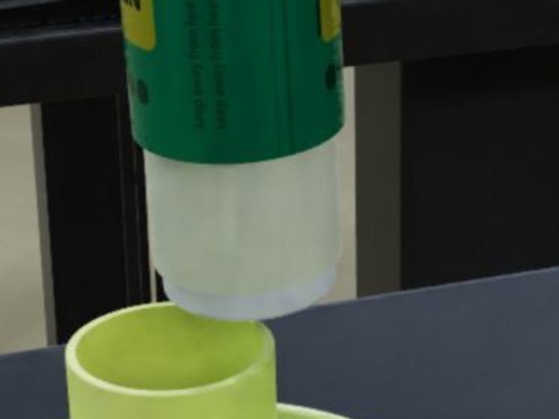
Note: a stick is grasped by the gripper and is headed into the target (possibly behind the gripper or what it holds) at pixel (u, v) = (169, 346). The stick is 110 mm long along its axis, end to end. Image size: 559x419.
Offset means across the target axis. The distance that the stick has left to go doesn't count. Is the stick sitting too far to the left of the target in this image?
No

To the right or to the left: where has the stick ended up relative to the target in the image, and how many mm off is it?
To the right, 12 mm

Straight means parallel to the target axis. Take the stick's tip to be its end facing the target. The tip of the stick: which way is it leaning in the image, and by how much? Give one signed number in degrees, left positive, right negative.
-1.5°

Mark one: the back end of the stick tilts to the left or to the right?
left

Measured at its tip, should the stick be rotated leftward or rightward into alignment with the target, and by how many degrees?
Leftward, 1.5°
